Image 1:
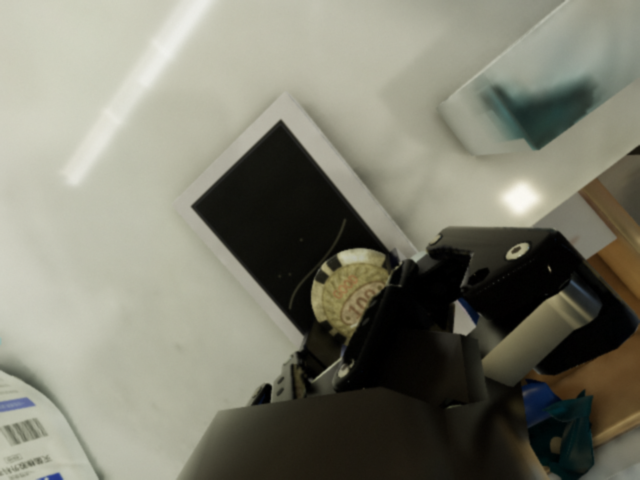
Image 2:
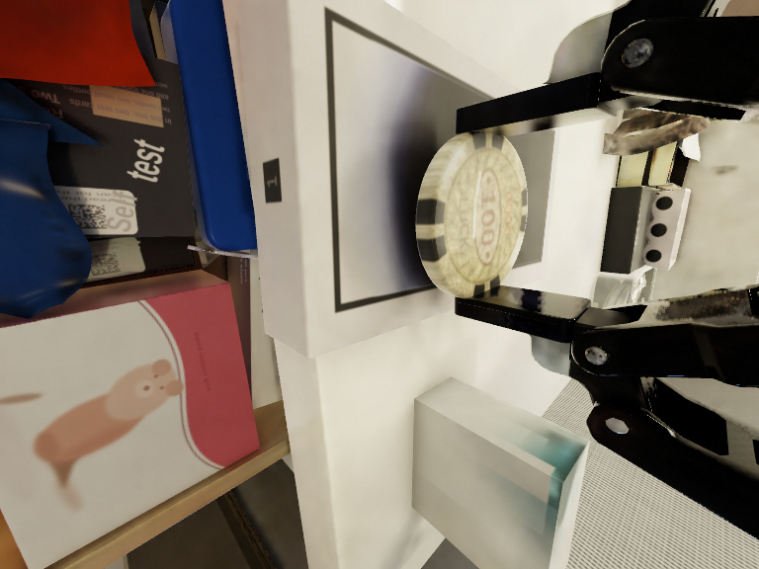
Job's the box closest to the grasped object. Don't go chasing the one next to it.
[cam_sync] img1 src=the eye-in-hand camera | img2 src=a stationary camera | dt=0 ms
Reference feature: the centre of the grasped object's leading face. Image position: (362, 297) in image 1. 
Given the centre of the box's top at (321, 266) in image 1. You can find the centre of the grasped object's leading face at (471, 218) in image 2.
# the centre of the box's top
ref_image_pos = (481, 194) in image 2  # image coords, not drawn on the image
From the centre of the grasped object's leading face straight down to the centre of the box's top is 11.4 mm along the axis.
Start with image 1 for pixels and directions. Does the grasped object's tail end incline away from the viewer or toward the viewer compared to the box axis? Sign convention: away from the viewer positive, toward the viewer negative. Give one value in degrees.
1
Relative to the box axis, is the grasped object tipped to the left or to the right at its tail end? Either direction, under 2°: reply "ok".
right
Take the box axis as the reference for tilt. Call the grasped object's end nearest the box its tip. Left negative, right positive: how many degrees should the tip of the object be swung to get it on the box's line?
2°
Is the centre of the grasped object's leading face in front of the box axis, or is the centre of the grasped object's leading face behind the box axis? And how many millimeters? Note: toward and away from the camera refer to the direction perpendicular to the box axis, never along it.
behind, 9 mm
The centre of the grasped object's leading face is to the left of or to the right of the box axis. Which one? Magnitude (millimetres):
right, 27 mm
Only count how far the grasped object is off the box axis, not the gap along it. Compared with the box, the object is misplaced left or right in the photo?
Right
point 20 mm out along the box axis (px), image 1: (316, 277)
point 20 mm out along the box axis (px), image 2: (529, 191)
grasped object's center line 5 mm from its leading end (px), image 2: (483, 219)
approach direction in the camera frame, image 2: [-0.68, -0.15, 0.71]
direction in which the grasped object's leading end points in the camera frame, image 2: [-0.65, -0.17, 0.74]
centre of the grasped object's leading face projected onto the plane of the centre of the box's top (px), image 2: (444, 219)
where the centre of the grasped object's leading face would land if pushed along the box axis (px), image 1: (363, 290)
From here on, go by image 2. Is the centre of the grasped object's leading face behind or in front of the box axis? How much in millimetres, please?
in front, 27 mm
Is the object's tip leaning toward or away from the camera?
It's leaning away from the camera.
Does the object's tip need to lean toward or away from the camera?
It needs to lean toward the camera.
